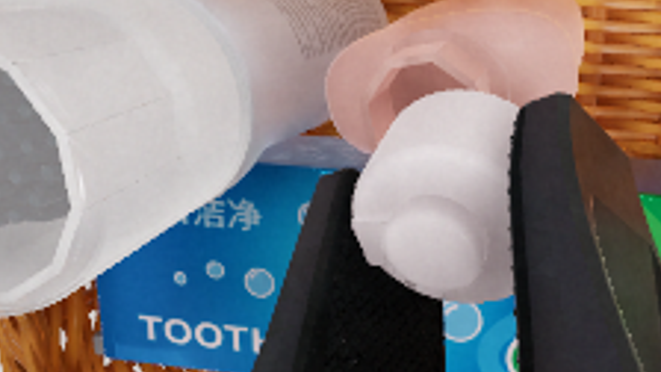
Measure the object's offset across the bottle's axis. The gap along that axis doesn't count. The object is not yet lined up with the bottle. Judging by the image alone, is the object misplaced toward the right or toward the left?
Toward the right
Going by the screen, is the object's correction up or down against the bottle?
The correction is up on the screen.
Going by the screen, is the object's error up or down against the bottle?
The error is down on the screen.
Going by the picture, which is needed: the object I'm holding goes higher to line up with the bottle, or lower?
higher
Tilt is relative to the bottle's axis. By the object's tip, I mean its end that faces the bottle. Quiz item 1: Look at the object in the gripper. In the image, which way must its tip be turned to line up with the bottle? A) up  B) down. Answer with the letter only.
B
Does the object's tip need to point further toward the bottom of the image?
Yes
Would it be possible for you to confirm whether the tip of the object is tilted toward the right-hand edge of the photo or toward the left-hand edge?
It is tilted toward the right-hand edge.
